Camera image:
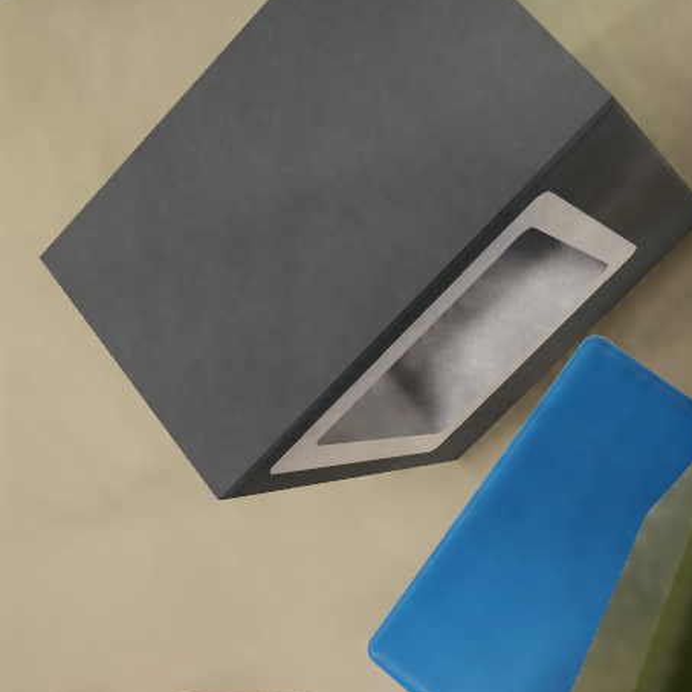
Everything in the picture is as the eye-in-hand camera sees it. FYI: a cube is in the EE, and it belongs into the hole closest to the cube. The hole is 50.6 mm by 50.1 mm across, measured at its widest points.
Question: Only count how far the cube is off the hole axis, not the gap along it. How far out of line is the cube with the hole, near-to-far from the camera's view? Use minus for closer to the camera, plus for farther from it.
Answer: -27.2 mm
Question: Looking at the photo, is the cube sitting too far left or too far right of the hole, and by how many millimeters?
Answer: Too far left, 9.7 mm
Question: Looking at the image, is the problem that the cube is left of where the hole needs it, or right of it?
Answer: It's left of it.
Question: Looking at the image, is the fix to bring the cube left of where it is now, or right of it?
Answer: The fix is to bring it right.
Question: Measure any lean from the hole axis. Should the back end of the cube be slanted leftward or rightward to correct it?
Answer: It should be slanted leftward.
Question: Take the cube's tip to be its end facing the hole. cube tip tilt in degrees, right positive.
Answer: -12
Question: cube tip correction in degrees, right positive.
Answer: 12
